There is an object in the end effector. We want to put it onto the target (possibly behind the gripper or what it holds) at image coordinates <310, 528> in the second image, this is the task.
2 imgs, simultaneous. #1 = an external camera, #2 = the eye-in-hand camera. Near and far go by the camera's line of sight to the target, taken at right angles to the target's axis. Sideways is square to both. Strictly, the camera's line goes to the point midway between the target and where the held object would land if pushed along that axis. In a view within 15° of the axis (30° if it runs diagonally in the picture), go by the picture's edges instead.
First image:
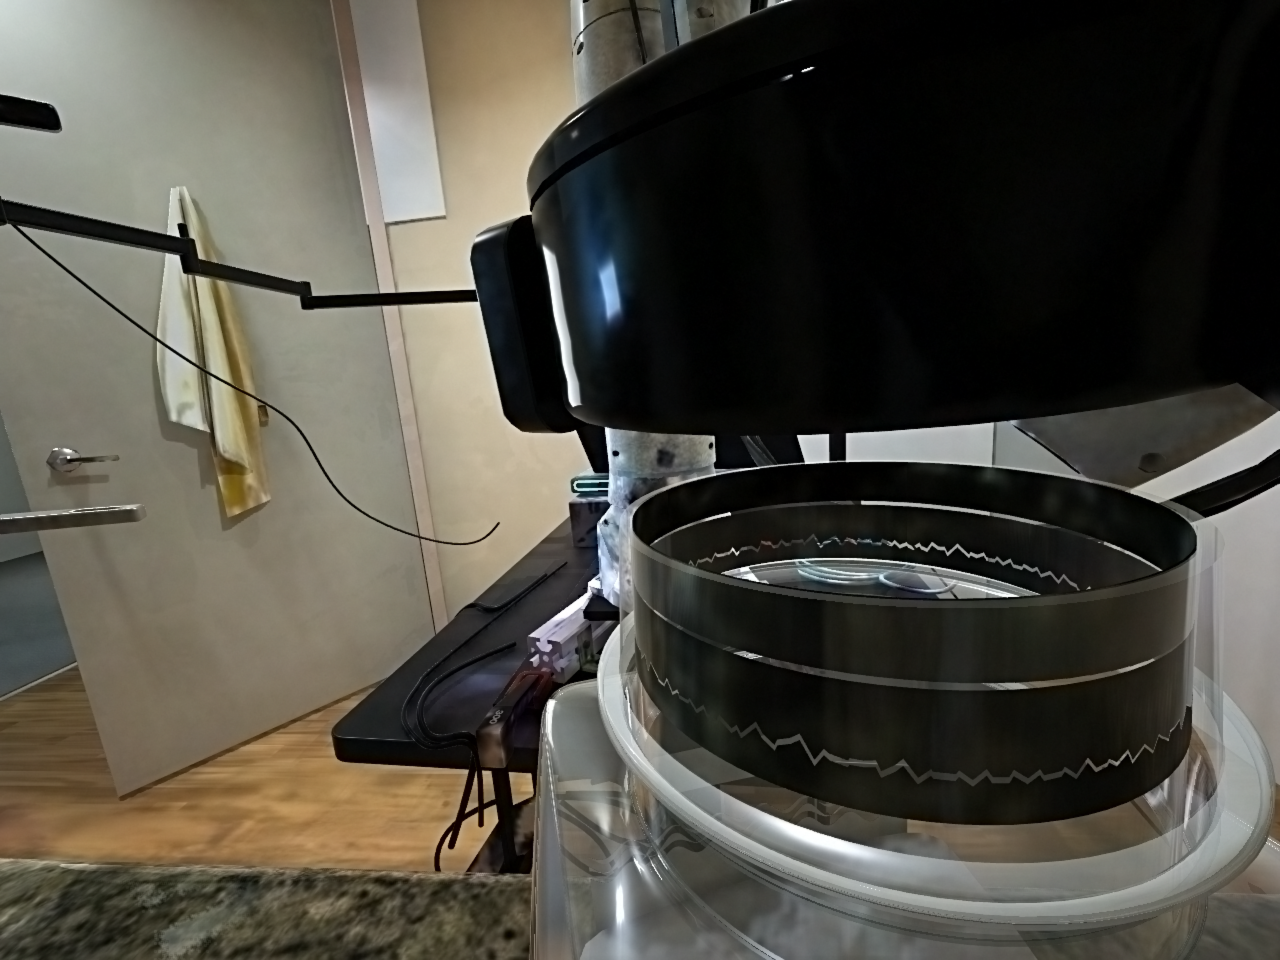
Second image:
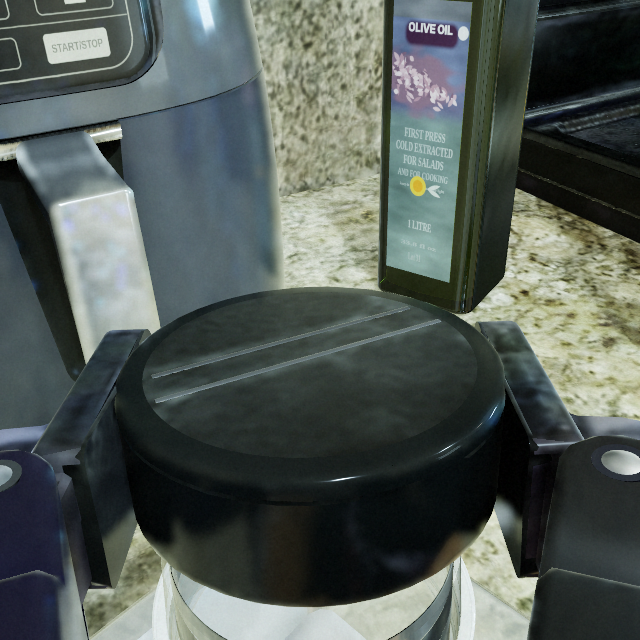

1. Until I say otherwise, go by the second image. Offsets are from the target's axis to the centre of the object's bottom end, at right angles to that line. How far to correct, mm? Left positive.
1.0 mm
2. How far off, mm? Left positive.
-1.0 mm
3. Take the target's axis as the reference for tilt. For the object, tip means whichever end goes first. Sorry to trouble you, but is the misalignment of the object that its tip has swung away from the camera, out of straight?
No
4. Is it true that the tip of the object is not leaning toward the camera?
No
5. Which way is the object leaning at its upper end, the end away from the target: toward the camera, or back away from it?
Back away from it
